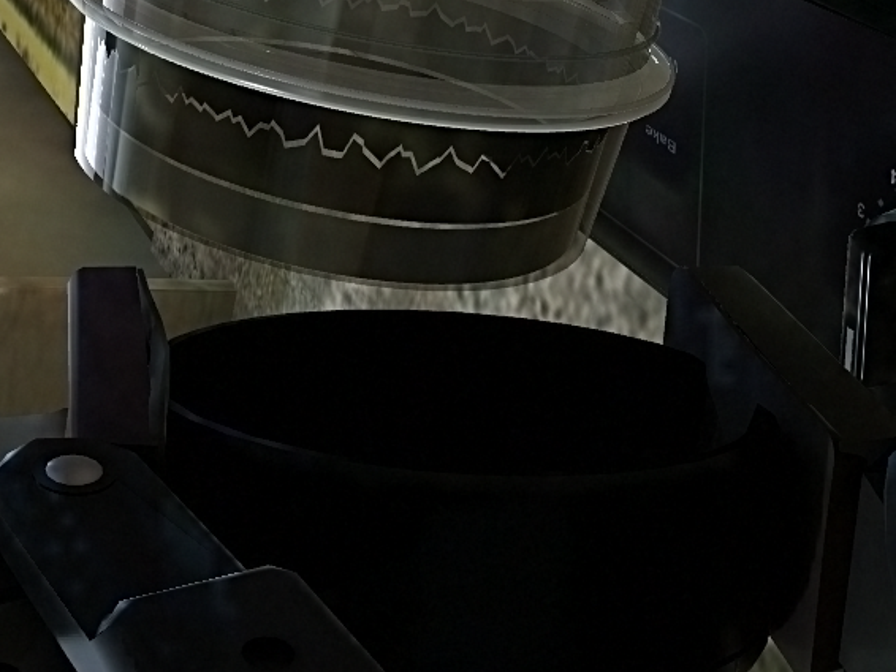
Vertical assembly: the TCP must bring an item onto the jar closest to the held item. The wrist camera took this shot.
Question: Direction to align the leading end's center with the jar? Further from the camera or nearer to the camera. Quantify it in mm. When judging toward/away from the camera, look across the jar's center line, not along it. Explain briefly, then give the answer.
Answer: Leading end at [444, 377], jar at [326, 176]
Gap along the axis ≈ 11.4 mm
Pushed straight on, it lands at [472, 260]
Its miss has a component of 49.1 px nearer to the camera
Scale that way ≈ 3.89 px/mm
Offset = 49.1 / 3.89 = 12.6 mm
=> 12.6 mm further

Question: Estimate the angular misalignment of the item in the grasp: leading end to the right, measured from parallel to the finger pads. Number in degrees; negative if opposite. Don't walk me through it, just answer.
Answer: 0

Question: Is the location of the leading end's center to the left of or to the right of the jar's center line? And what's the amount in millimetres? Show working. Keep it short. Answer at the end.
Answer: Leading end at [444, 377], jar at [326, 176]
Gap along the axis ≈ 11.4 mm
Pushed straight on, it lands at [472, 260]
Its miss has a component of 161.0 px to the right
Scale that way ≈ 11.31 px/mm
Offset = 161.0 / 11.31 = 14.2 mm
=> 14.2 mm right

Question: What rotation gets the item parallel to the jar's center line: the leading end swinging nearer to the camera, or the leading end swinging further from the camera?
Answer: nearer

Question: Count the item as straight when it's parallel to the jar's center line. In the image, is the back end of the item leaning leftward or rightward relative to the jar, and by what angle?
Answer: Rightward, 11°

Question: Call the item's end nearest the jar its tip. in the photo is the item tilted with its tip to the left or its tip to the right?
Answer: left
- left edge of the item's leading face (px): [138, 357]
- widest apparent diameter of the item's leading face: 646 px
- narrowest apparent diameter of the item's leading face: 165 px
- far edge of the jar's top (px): [352, 103]
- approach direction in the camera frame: [0.15, -0.94, -0.31]
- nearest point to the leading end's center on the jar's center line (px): [303, 285]
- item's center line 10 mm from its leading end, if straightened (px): [421, 476]
